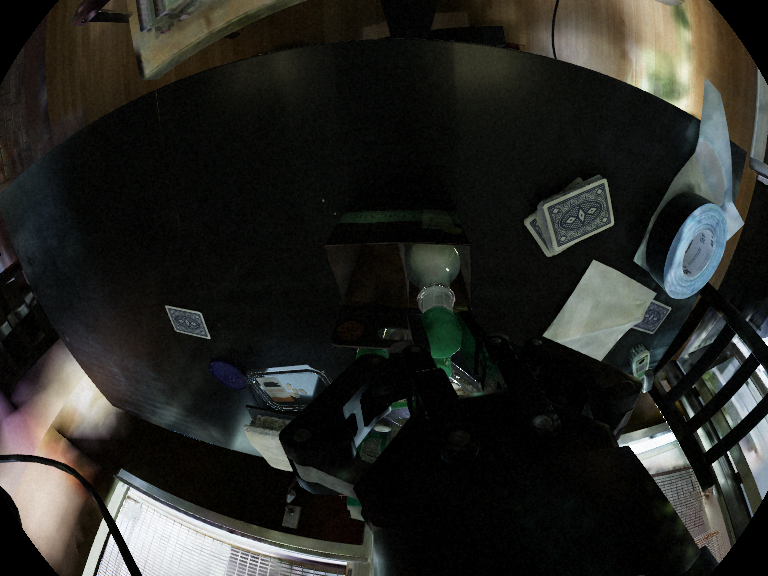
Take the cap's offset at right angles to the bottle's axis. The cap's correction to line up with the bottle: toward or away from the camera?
Away

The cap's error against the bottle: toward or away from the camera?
Toward

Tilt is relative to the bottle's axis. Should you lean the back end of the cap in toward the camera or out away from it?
away

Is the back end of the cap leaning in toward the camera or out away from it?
toward

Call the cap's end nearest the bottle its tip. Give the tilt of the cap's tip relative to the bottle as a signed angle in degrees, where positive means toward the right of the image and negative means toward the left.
-7°

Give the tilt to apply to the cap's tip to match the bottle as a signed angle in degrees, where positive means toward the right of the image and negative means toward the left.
+7°
